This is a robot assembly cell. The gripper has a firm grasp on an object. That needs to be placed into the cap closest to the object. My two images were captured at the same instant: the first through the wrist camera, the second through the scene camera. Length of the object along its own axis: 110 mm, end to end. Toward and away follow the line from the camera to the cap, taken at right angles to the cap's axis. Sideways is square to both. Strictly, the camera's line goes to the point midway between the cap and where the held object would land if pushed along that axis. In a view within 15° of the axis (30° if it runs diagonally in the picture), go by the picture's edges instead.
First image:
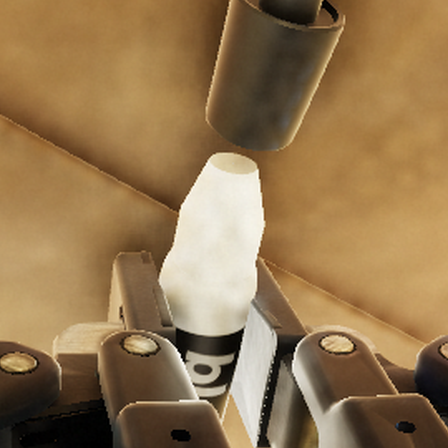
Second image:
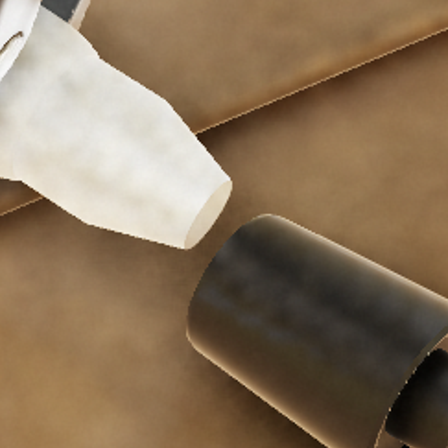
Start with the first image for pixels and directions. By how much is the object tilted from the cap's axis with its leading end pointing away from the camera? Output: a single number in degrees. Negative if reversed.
8

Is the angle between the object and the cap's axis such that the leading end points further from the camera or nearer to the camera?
Further

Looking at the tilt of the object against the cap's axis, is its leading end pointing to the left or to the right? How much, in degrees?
7° left

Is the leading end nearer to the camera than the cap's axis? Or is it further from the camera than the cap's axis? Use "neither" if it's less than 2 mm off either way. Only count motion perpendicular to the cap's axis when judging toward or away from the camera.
Nearer

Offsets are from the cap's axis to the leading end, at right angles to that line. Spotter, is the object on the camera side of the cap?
Yes

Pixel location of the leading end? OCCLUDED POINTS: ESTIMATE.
[233, 163]

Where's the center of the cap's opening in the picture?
[249, 124]

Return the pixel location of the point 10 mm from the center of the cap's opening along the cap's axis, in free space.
[232, 172]

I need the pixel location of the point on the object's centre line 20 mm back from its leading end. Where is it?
[211, 266]

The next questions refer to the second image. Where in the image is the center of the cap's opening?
[235, 281]

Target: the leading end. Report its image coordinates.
[208, 215]

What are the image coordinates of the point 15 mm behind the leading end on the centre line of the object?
[85, 136]

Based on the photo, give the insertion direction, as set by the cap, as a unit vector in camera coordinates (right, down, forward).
[0.70, 0.51, -0.49]

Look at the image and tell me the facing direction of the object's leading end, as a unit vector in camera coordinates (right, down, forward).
[0.77, 0.55, -0.32]

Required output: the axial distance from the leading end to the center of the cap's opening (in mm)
5

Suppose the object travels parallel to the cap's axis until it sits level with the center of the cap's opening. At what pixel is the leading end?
[249, 239]

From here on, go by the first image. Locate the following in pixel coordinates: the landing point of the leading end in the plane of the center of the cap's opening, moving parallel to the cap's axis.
[242, 138]

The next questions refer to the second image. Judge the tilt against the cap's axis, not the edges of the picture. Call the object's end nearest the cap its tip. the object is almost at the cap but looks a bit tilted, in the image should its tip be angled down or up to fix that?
its tip should be angled up.
